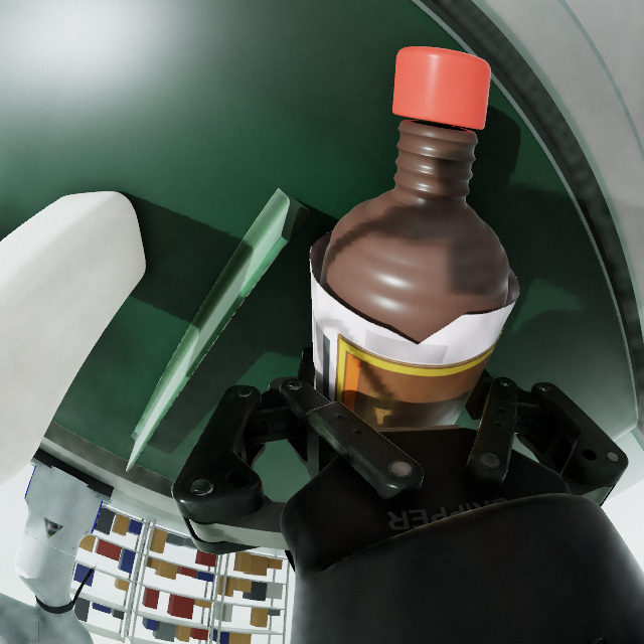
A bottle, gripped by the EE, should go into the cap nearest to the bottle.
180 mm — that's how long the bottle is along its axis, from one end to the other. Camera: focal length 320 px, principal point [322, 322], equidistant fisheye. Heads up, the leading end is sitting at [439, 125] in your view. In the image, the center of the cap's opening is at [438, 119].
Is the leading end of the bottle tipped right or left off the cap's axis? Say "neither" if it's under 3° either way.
neither

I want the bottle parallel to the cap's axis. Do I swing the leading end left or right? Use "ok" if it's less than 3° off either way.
ok

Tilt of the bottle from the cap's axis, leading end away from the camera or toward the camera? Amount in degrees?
0°

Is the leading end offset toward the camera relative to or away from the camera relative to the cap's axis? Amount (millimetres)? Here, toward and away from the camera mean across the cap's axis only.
Unclear from this view: somewhere between 21.0 mm toward and 5.0 mm away. A closer look or another angle would help.
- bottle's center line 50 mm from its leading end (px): [417, 266]
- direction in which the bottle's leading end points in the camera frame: [0.00, -0.76, -0.65]
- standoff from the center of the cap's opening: 1.7 mm
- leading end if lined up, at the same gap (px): [437, 125]
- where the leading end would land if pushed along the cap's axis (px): [439, 119]
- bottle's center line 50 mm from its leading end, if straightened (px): [416, 266]
